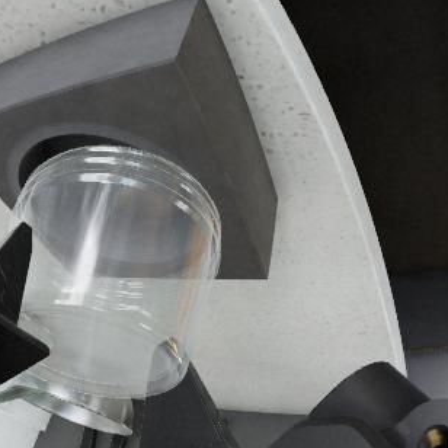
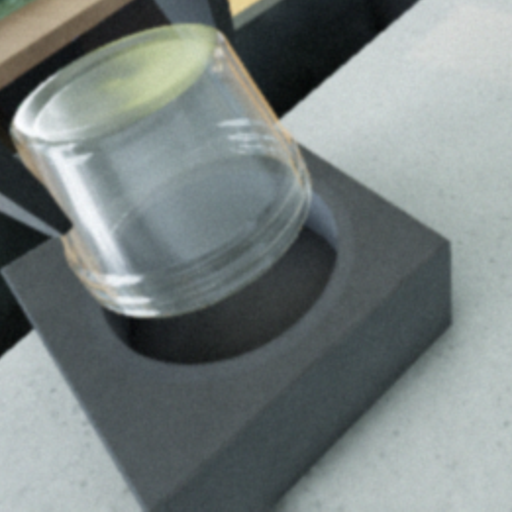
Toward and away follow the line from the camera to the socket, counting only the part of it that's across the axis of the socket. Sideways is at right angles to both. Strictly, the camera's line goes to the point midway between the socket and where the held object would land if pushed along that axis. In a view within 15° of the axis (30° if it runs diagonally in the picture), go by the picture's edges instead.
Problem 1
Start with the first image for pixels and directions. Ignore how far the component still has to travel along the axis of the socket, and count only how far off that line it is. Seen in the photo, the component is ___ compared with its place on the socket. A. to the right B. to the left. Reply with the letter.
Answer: A

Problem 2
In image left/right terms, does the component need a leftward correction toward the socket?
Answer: Yes

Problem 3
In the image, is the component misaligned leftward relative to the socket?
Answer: No

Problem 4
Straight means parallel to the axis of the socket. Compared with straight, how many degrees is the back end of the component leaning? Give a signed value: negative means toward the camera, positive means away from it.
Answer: -9°

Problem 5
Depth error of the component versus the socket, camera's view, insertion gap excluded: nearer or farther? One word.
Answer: nearer

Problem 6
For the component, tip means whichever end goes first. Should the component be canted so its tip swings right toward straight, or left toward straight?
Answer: Right
